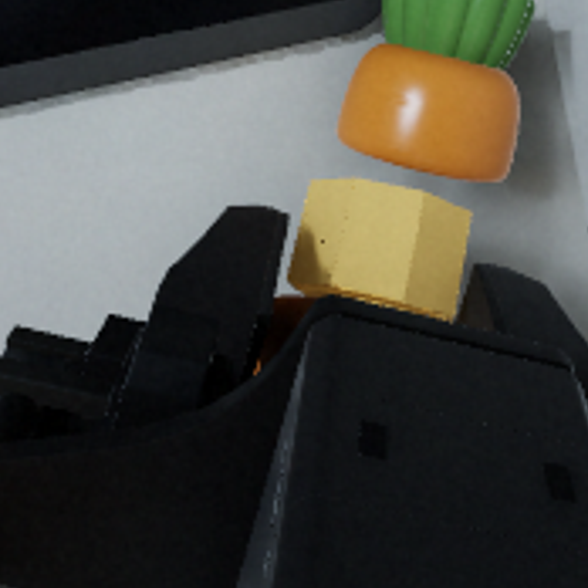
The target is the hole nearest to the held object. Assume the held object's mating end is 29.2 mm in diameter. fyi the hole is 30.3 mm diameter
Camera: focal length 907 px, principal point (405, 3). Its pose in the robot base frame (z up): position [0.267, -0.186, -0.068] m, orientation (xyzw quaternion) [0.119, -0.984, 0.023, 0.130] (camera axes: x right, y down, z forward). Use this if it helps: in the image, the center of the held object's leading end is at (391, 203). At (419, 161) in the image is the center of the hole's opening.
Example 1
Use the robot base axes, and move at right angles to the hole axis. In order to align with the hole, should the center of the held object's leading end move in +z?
no

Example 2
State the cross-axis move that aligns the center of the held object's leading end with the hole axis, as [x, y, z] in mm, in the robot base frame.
[-9.5, -0.4, -19.0]

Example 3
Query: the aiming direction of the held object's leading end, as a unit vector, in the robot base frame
[-0.08, -0.94, -0.33]

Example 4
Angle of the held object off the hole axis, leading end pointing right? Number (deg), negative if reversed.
-2

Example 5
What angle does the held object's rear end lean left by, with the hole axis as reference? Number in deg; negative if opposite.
-2

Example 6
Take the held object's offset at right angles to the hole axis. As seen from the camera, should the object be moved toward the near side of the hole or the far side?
far

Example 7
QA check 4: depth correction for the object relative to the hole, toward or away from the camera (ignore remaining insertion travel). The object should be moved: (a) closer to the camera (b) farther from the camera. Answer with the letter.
b

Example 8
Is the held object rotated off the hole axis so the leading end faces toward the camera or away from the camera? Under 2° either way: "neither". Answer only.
away

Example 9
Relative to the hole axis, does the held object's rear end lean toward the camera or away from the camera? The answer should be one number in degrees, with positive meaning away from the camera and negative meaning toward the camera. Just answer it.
-21

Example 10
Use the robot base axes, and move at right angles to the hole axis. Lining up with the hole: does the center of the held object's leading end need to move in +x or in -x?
-x
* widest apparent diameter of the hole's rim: 149 px
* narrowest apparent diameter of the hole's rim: 16 px
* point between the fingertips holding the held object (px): (369, 309)
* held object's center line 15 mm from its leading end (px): (373, 286)
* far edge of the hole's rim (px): (420, 154)
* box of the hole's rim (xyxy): [347, 143, 492, 182]
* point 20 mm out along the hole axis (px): (396, 257)
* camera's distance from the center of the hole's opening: 19.0 cm
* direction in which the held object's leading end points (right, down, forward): [0.20, -0.89, 0.41]
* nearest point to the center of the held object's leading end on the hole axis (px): (412, 191)
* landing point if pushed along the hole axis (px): (399, 169)
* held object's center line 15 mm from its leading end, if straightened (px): (372, 284)
